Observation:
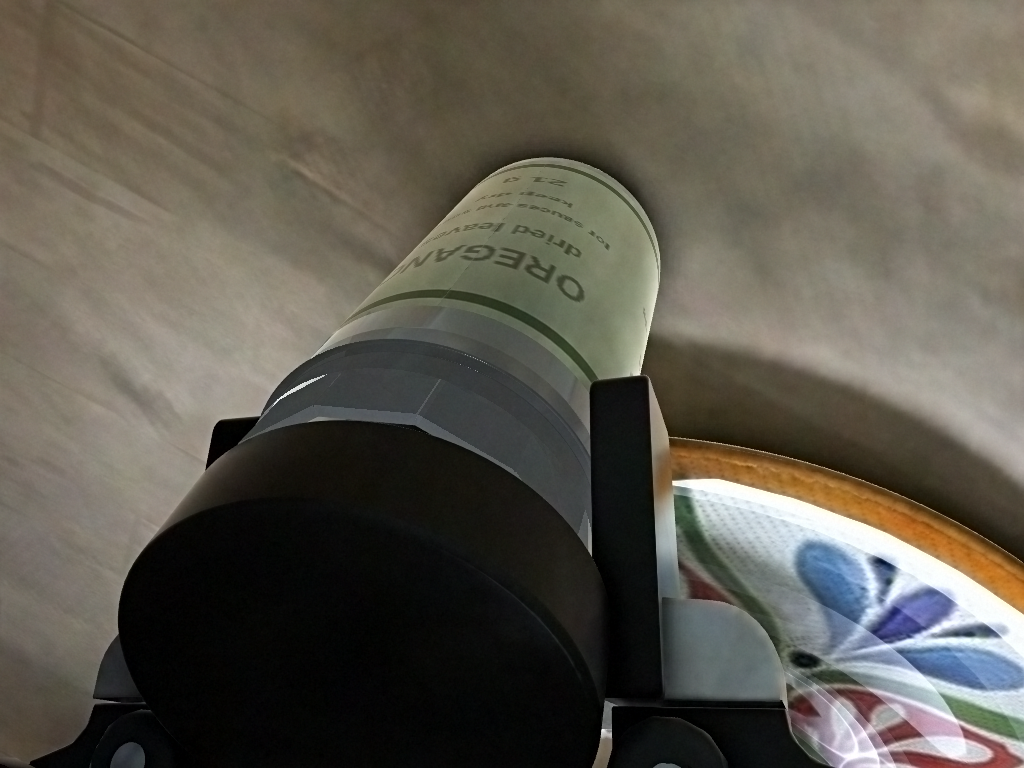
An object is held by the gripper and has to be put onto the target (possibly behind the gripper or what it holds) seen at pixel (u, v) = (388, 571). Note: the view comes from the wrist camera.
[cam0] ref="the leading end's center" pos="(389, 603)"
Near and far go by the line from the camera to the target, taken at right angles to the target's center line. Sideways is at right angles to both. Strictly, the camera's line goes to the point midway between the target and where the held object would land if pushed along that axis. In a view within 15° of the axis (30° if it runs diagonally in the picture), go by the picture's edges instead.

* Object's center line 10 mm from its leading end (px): (360, 672)
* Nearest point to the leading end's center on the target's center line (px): (380, 586)
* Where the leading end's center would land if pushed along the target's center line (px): (397, 588)
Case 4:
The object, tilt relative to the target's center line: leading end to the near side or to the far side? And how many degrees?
Near side, 1°
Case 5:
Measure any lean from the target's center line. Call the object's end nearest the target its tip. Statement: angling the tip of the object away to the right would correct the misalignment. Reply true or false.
true
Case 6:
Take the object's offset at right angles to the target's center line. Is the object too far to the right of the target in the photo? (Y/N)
Y
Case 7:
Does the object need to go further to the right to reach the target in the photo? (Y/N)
N
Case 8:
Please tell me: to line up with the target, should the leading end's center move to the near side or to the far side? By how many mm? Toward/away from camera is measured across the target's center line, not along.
Near side, 2 mm
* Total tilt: 4°
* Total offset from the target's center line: 2 mm
